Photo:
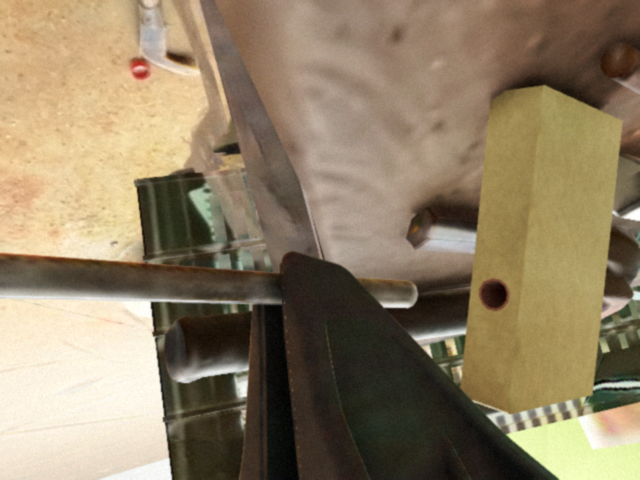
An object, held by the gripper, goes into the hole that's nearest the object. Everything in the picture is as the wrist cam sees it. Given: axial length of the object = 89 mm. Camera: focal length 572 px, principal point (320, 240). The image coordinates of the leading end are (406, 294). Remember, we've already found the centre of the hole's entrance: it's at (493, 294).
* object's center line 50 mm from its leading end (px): (169, 283)
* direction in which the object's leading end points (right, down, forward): [0.78, 0.09, 0.62]
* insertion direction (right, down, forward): [0.77, 0.06, 0.64]
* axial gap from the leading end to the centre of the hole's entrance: 27.3 mm
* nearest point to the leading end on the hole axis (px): (413, 293)
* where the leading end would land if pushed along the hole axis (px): (486, 294)

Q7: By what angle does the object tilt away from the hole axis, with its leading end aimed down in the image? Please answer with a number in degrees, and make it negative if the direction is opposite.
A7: +2

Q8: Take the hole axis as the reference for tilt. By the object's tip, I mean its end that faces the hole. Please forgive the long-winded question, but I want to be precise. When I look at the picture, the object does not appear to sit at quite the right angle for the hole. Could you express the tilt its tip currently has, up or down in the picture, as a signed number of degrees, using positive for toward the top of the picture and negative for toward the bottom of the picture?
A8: -2°

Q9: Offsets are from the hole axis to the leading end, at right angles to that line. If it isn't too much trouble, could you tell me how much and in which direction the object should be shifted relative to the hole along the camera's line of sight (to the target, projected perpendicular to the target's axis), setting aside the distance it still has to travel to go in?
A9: 1.8 mm toward the camera

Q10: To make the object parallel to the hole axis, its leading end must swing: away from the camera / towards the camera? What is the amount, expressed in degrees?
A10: away, 1°
